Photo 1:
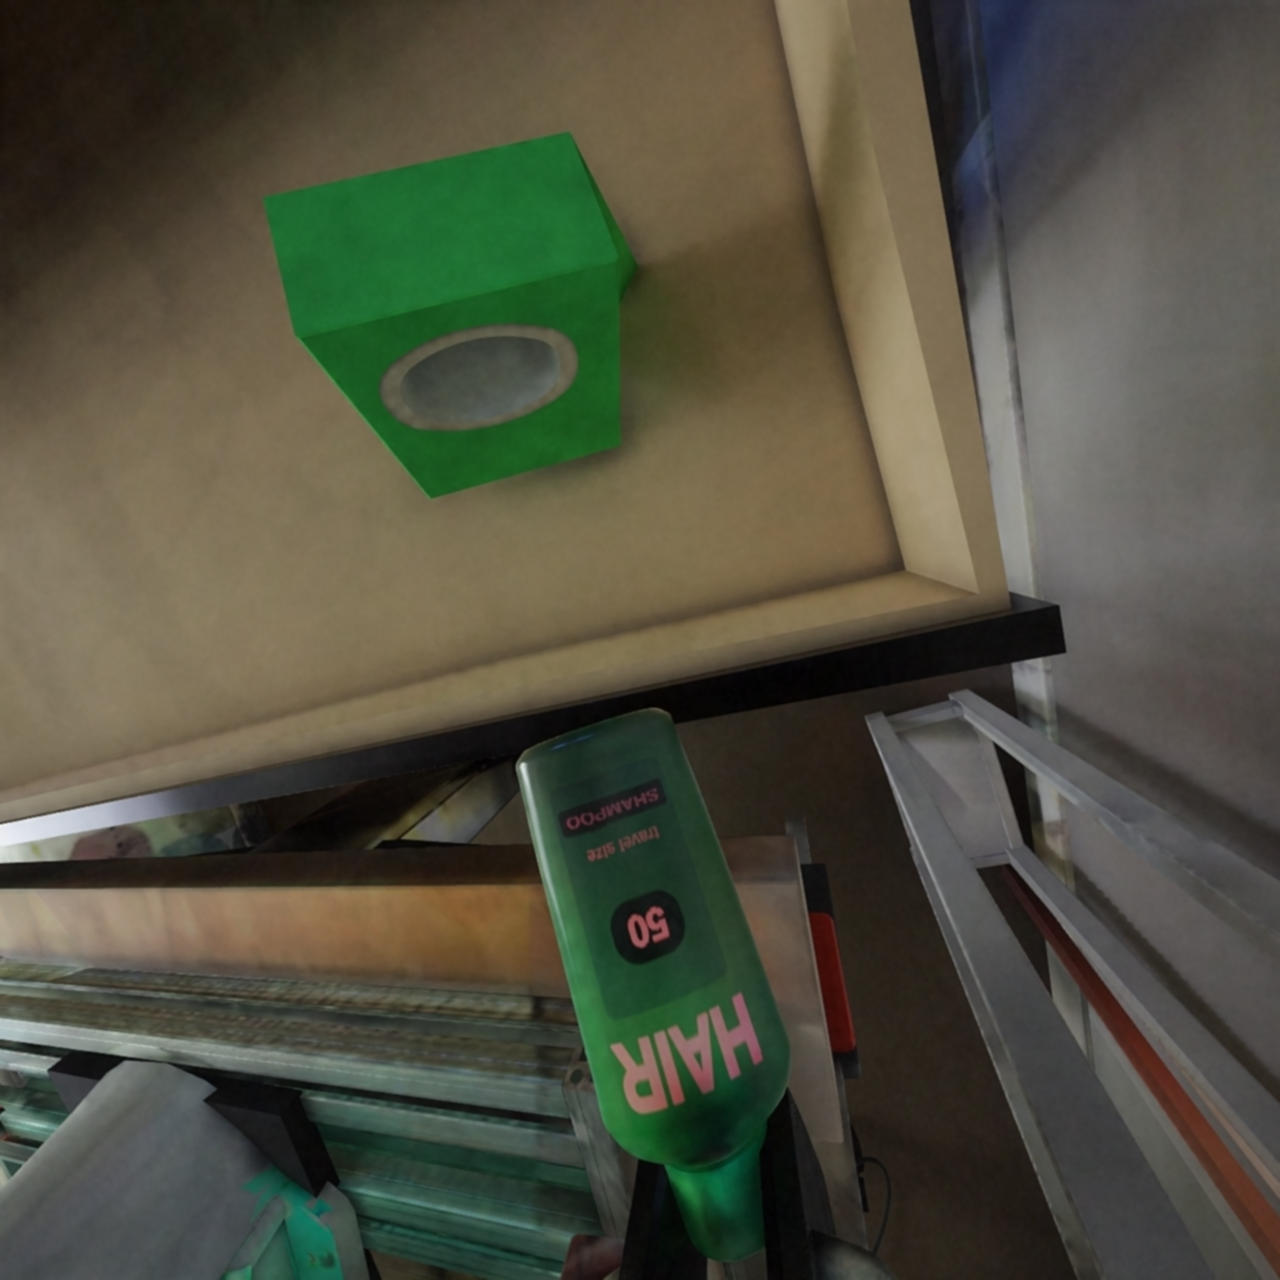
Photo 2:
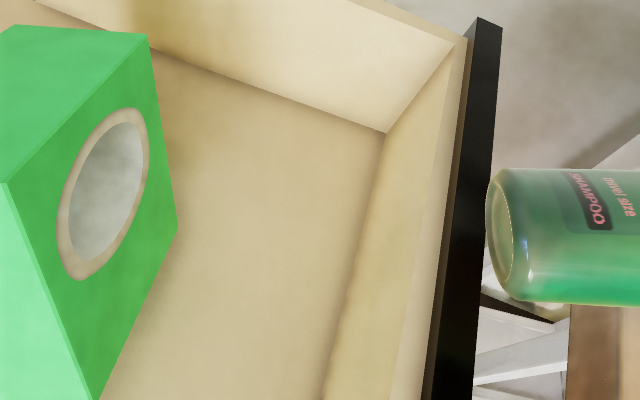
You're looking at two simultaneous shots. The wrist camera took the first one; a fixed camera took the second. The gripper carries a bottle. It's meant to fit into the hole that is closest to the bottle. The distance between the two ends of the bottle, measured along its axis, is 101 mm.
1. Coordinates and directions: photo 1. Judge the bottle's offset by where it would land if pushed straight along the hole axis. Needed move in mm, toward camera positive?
3.0 mm

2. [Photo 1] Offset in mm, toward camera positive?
-3.0 mm

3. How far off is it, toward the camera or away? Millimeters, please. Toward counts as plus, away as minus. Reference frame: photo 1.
-3.0 mm

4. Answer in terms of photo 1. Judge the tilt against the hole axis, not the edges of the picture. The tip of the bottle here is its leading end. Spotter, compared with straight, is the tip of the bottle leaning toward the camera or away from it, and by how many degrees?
Away from the camera, 4°
